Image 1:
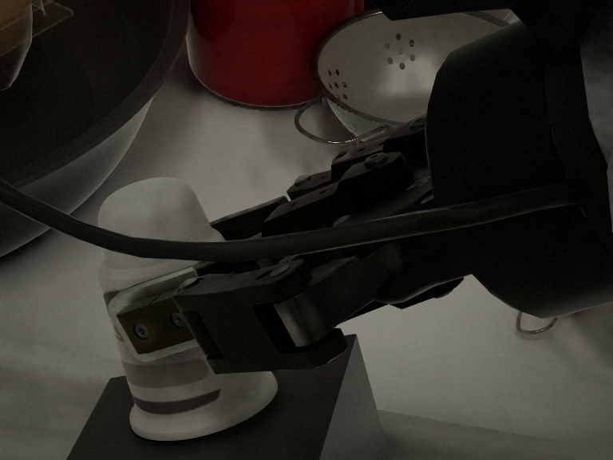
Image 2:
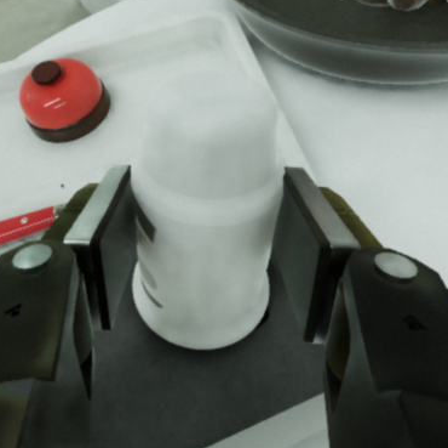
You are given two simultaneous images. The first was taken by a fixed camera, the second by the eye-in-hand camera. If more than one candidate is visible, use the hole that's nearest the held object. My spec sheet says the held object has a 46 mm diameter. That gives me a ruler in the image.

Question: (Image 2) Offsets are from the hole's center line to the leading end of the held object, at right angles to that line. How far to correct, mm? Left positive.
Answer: -3.8 mm
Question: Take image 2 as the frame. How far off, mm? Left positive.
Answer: 3.8 mm
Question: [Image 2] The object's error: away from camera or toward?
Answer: Toward the camera.
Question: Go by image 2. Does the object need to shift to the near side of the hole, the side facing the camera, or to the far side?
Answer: far
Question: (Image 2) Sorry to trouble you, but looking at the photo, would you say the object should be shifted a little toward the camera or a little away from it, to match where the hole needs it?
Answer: away
